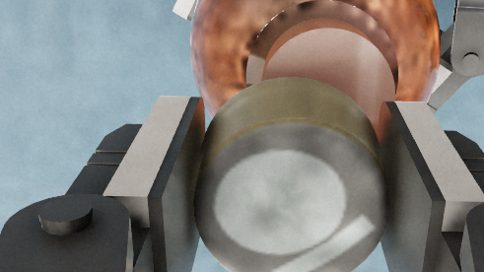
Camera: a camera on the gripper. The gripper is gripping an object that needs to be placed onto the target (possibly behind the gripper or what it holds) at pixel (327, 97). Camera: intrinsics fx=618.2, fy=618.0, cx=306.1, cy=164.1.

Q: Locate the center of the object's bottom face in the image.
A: [290, 162]
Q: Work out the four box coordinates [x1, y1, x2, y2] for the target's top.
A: [258, 27, 395, 161]
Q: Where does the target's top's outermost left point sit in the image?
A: [259, 106]
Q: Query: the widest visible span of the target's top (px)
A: 137
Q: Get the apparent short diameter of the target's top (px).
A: 132
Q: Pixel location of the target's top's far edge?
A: [335, 161]
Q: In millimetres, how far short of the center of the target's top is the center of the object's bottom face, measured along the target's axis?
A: Unclear when looking along the axis: probably 5 to 17 mm. A look from the side would help.
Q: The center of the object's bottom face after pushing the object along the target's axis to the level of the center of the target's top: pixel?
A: [290, 144]
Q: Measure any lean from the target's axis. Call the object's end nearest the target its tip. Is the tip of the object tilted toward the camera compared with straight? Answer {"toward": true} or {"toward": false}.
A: {"toward": true}
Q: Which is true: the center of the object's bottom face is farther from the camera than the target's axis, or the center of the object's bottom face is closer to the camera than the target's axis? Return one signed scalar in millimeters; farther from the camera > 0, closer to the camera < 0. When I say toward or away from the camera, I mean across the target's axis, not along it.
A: 8.1
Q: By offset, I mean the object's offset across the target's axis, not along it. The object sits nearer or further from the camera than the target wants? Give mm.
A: Further, 8.1 mm.
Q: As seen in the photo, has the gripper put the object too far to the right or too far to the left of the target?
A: It has put it too far to the left.
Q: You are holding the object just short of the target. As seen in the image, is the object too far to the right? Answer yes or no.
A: No
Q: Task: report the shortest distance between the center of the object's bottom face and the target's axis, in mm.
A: 11.5
